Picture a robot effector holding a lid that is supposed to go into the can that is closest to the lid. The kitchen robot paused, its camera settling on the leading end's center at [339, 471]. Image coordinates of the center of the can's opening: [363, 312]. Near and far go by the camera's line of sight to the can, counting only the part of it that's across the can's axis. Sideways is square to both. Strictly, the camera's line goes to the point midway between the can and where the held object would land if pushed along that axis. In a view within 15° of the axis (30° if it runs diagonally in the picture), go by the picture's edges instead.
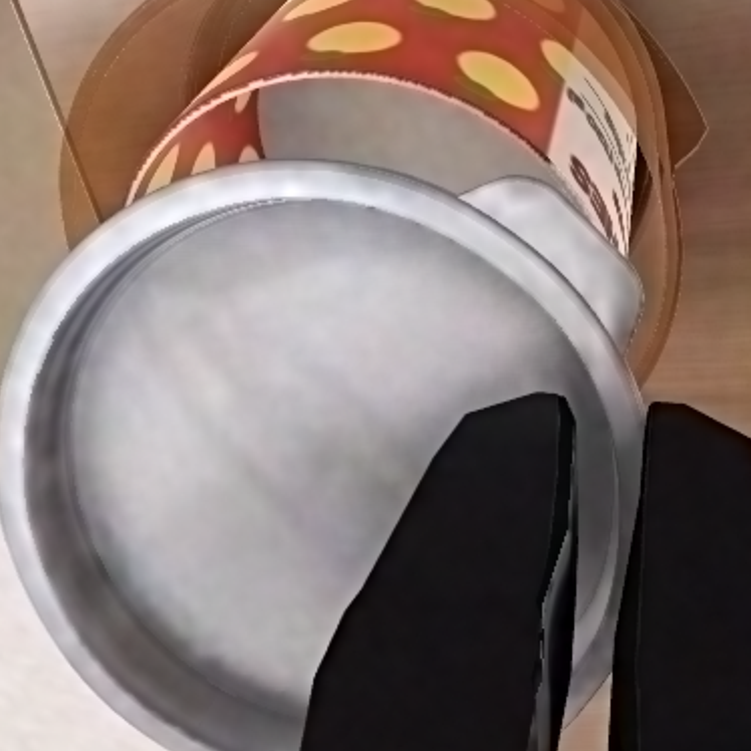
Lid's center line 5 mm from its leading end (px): [326, 490]
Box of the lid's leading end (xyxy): [72, 189, 620, 726]
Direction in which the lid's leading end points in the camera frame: [0.12, -0.22, 0.97]
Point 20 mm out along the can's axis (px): [319, 412]
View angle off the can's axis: 35°
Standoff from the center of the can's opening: 24.3 mm
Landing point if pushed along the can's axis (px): [389, 342]
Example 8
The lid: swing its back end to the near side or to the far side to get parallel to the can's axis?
Far side
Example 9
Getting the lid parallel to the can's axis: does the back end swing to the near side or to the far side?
Far side
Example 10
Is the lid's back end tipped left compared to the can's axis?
Yes
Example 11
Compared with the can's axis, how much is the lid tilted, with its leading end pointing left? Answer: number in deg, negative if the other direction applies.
-7
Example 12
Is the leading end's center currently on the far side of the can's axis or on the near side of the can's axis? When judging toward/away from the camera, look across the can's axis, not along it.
Far side
